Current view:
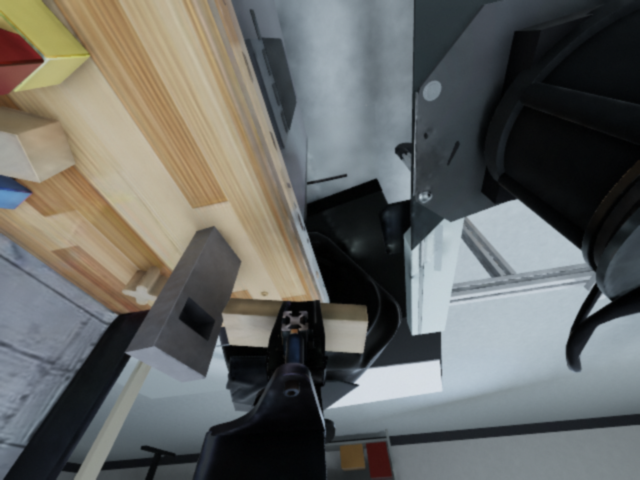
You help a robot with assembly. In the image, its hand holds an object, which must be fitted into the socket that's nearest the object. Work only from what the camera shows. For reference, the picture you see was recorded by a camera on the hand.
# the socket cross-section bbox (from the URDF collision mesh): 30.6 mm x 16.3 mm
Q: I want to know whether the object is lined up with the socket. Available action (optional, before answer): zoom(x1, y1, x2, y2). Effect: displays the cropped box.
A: zoom(110, 140, 380, 410)
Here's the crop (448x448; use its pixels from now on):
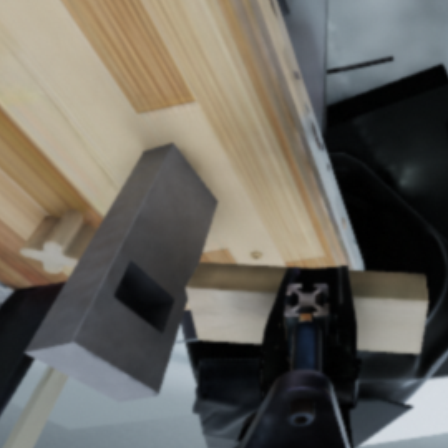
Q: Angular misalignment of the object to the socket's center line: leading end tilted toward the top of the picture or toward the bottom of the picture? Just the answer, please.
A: Up
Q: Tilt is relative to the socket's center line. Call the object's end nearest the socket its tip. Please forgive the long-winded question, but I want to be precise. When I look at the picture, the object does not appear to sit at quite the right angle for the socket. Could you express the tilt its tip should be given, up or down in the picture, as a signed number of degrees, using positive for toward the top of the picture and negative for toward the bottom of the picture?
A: -16°
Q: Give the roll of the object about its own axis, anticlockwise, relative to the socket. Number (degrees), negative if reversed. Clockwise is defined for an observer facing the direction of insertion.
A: -13
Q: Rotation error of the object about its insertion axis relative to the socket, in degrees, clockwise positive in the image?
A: +13
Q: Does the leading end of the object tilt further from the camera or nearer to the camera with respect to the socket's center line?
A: Nearer
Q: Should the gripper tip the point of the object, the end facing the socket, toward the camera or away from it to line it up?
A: Away from it
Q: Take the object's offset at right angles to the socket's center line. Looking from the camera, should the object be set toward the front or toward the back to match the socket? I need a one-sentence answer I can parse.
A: It should be set toward the front.
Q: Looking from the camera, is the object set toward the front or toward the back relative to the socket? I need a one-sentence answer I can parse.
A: It is set toward the back.
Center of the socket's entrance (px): (147, 297)
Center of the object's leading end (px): (198, 301)
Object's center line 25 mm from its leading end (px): (259, 305)
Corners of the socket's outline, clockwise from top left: (130, 259), (174, 298), (162, 334), (113, 296)
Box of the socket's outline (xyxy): [113, 259, 174, 334]
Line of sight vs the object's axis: 67°
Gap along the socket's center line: 2.13 cm
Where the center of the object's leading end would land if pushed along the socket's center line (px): (152, 310)
